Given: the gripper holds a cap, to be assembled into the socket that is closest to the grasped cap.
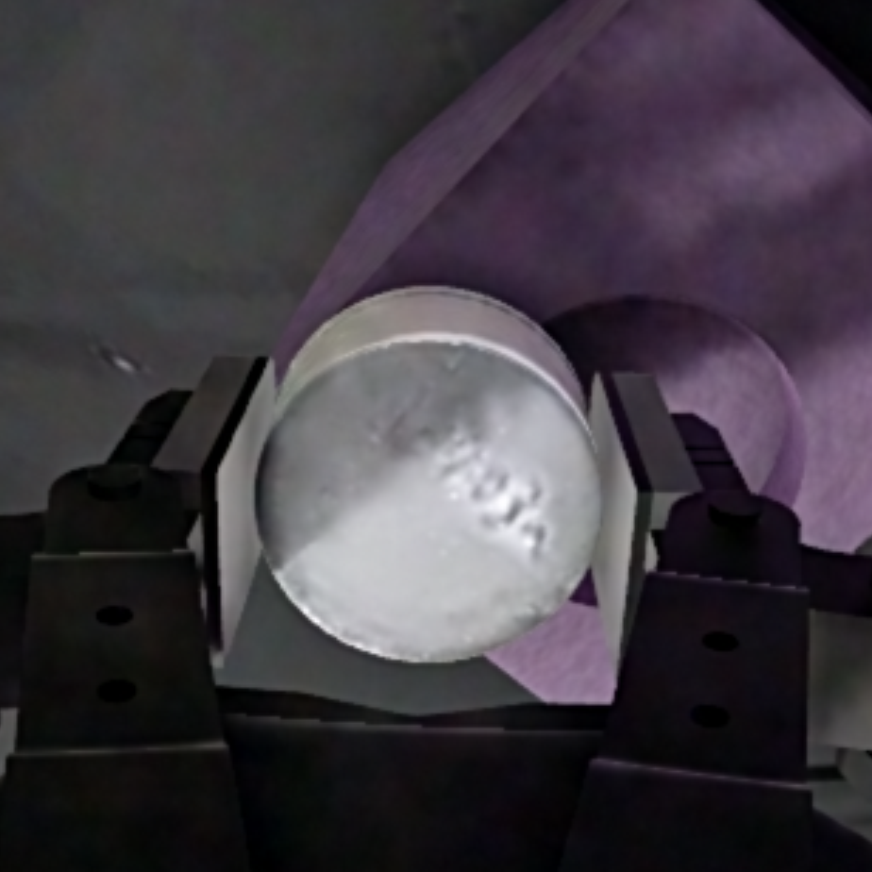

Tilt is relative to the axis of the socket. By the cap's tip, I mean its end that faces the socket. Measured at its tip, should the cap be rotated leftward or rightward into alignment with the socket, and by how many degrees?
Rightward, 3.8°

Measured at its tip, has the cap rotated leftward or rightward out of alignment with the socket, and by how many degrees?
Leftward, 3.8°

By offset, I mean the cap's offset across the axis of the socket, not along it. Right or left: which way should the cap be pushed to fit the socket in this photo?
It should be pushed to the right.

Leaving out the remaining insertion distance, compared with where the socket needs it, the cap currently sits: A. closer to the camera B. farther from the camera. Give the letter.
A

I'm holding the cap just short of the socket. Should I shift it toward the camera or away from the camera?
I should shift it away from the camera.

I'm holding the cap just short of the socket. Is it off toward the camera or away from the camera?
It's off toward the camera.

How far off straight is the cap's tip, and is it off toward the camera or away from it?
3.5°, away from the camera

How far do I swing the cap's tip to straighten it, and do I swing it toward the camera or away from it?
3.5°, toward the camera

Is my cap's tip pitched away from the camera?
Yes.
